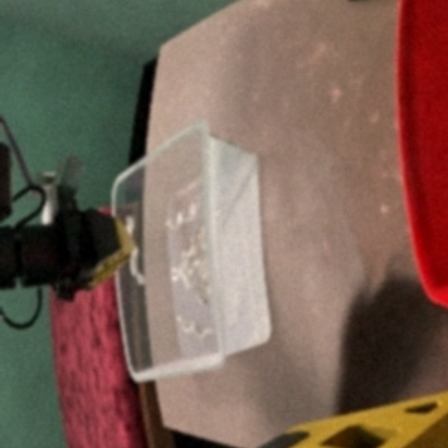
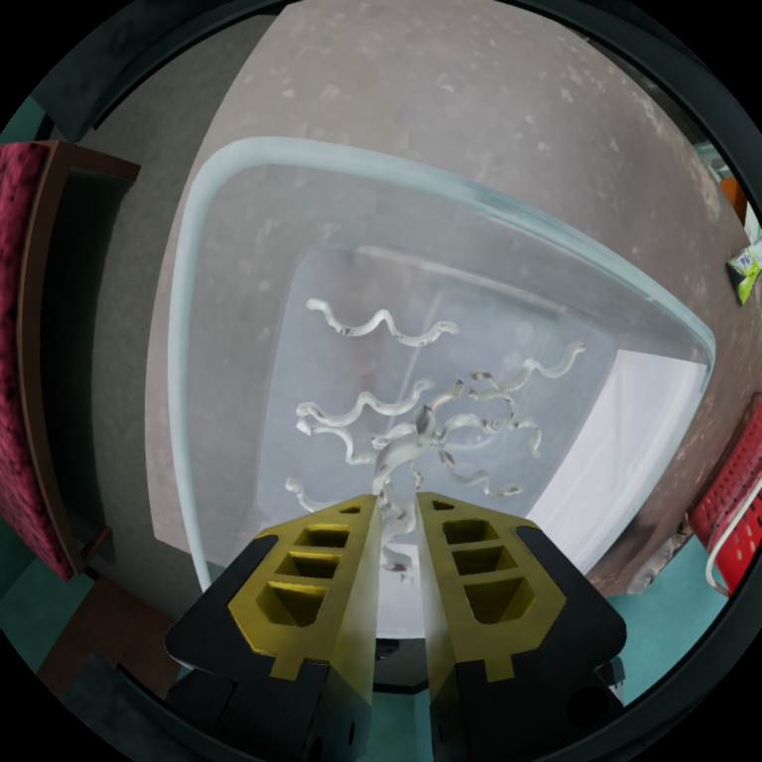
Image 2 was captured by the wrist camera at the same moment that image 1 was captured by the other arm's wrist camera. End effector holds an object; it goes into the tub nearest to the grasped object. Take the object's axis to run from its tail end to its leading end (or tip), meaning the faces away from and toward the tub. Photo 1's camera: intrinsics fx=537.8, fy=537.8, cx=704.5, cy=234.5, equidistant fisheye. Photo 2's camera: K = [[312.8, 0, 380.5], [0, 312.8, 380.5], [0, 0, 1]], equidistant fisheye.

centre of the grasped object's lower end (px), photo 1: [136, 251]
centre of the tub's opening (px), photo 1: [155, 260]
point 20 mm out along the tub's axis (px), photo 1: [140, 260]
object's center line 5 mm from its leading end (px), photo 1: [132, 251]
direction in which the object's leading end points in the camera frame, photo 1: [0.10, -0.02, 0.99]
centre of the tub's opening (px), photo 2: [469, 529]
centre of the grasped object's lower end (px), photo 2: [396, 507]
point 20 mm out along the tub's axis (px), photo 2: [482, 568]
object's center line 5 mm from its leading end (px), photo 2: [397, 518]
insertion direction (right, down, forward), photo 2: [-0.05, -0.37, 0.93]
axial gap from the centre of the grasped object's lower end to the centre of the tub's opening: 7.1 mm
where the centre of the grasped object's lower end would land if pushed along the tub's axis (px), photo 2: [395, 493]
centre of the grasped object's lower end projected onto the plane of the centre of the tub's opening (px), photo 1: [141, 251]

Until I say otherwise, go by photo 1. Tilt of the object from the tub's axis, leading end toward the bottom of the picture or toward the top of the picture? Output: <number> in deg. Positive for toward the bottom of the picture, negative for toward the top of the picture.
-2

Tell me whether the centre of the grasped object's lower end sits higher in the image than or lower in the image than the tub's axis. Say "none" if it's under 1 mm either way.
higher

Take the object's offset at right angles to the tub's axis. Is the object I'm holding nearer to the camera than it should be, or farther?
It's farther than it should be.

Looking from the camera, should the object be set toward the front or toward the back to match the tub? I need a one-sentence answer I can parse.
It should be set toward the front.

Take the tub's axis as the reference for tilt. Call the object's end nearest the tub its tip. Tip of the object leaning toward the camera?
Yes

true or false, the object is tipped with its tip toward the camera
true

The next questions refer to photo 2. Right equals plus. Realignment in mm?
23.4 mm

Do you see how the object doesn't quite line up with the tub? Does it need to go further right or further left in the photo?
It needs to go further right.
